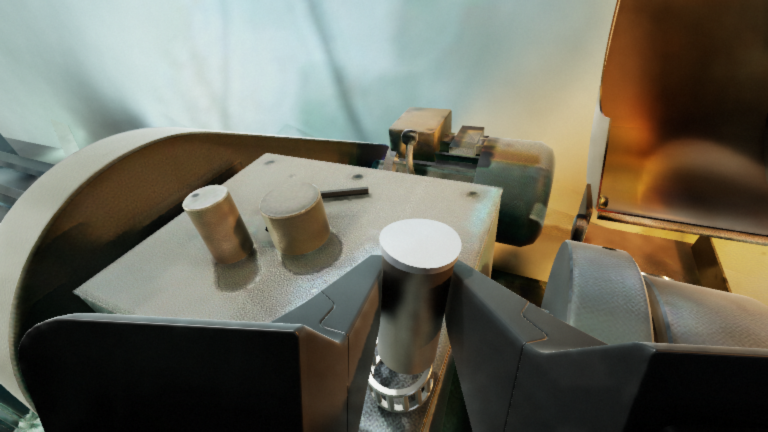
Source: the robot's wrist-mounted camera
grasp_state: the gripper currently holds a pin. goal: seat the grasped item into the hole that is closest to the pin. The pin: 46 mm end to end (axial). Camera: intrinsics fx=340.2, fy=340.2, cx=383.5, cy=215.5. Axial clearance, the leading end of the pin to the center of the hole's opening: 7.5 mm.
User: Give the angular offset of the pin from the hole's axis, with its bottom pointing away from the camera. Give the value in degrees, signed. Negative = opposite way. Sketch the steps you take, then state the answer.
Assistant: Bottom at (406, 348)
30 mm back along its center line: (414, 282)
If it were straight, that would be at (399, 291)
The difference has a component of 7.2 px farther from the camera
At about 2.76 px/mm, that's 7.2 / 2.76 = 2.6 mm
Its back end leans asin(2.6 / 30) = 5° that way, so its bottom points closer to the camera
Answer: -5

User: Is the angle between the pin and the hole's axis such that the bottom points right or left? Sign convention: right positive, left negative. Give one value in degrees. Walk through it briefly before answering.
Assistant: Bottom at (406, 348)
30 mm back along its center line: (414, 282)
If it were straight, that would be at (399, 291)
The difference has a component of 16.7 px right
At about 3.5 px/mm, that's 16.7 / 3.5 = 4.8 mm
Its back end leans asin(4.8 / 30) = 9° that way, so its bottom points left
Answer: -9
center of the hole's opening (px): (397, 360)
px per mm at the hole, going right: 2.8
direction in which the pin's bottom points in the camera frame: [-0.04, 0.84, 0.54]
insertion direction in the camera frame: [0.11, 0.78, 0.62]
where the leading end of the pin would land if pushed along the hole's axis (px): (408, 359)
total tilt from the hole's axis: 10°
